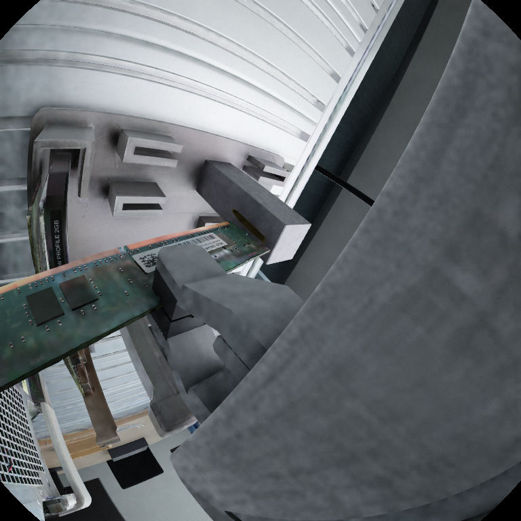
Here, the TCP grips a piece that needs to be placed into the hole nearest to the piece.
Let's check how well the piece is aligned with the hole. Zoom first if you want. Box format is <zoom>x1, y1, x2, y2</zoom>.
<zoom>60, 120, 320, 380</zoom>
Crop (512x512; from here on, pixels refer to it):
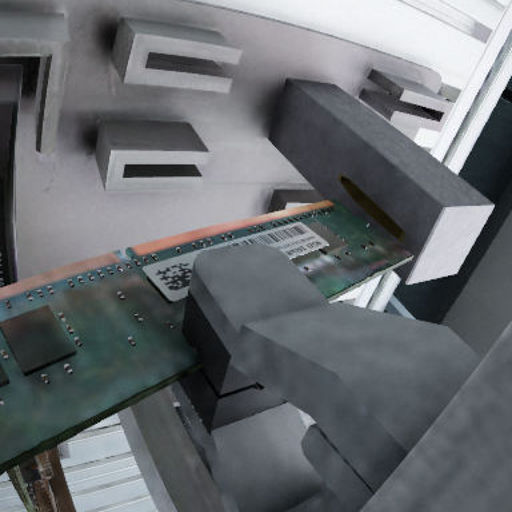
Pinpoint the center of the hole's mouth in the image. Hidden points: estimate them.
(368, 205)
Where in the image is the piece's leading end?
(371, 227)
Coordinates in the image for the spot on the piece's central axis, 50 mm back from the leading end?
(250, 269)
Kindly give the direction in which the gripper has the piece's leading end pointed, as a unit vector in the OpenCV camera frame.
[0.48, -0.26, 0.84]
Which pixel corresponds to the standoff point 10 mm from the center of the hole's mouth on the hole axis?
(344, 207)
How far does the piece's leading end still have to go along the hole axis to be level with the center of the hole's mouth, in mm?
5.5 mm
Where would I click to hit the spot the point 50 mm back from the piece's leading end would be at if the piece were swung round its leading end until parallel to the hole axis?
(213, 244)
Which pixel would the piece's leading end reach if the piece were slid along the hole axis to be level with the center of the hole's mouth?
(385, 226)
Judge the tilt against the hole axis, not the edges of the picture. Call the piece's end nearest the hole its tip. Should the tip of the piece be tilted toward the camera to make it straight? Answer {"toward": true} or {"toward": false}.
{"toward": true}
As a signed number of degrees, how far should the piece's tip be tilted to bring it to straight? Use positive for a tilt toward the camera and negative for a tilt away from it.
+16°
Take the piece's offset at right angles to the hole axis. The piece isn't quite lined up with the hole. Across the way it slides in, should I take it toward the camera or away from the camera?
away
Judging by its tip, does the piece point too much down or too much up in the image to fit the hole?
up
